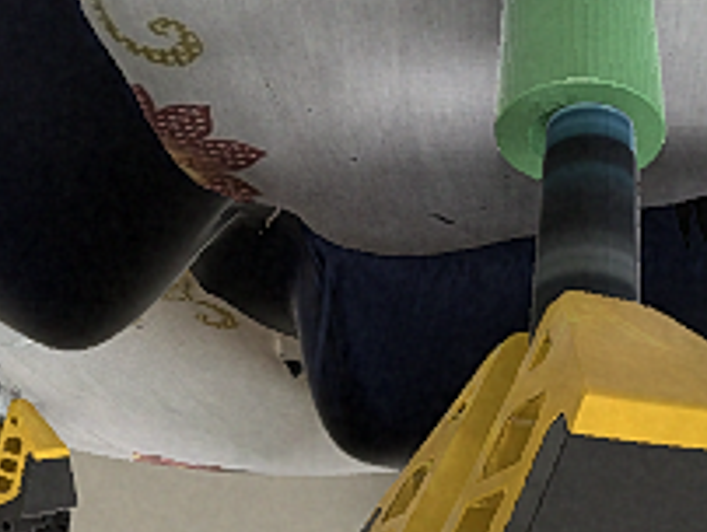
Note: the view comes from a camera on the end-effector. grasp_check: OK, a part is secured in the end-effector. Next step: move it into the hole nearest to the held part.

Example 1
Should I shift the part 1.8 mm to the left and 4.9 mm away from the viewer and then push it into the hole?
Yes. It's already straight, so go ahead.
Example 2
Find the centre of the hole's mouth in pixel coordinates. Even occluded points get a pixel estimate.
(580,137)
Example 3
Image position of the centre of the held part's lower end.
(590,129)
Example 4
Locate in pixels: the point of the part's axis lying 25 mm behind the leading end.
(587,259)
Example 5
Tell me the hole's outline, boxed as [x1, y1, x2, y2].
[527, 104, 631, 168]
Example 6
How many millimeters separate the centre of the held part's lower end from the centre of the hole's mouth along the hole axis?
2.2 mm
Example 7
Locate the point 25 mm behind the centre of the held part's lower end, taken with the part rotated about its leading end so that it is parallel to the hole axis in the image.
(591,258)
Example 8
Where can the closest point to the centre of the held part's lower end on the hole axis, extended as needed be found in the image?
(580,147)
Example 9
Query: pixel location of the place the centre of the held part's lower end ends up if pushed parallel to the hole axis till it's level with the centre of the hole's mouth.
(590,119)
